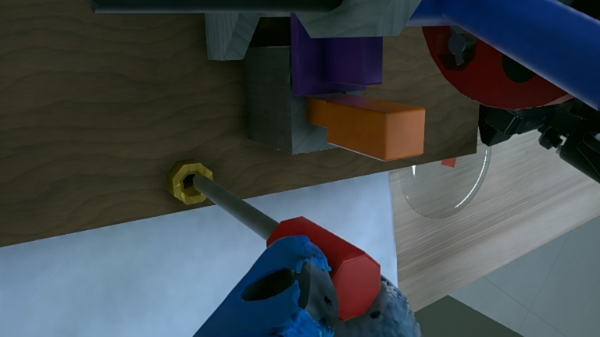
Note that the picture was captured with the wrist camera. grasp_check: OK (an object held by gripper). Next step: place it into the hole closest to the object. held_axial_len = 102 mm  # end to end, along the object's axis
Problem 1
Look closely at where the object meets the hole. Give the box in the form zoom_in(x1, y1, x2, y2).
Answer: zoom_in(150, 130, 250, 230)
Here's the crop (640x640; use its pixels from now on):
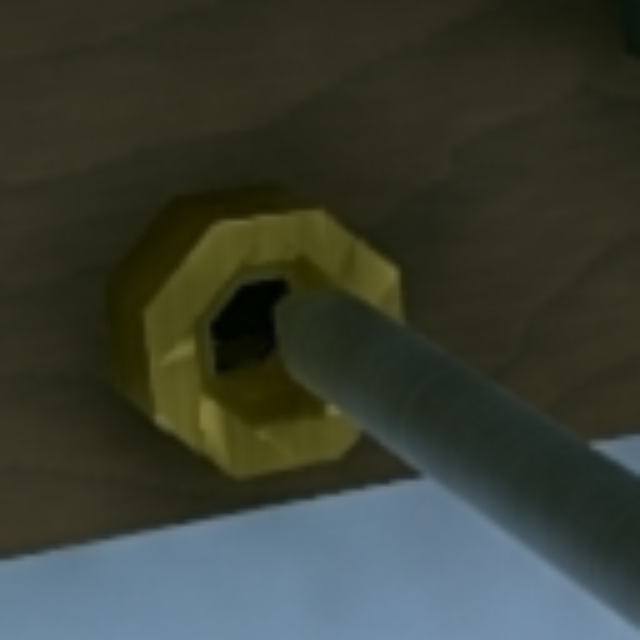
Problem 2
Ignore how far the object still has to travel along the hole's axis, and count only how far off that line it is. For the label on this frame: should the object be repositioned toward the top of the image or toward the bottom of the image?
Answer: Bottom
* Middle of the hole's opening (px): [278, 343]
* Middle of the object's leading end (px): [289, 311]
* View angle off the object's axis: 24 degrees
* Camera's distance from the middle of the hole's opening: 19.9 cm
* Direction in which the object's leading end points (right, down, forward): [-0.51, -0.21, 0.83]
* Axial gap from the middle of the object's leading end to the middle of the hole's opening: 1.1 mm
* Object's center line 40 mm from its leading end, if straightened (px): [559, 490]
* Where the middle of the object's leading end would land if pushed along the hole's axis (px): [282, 307]
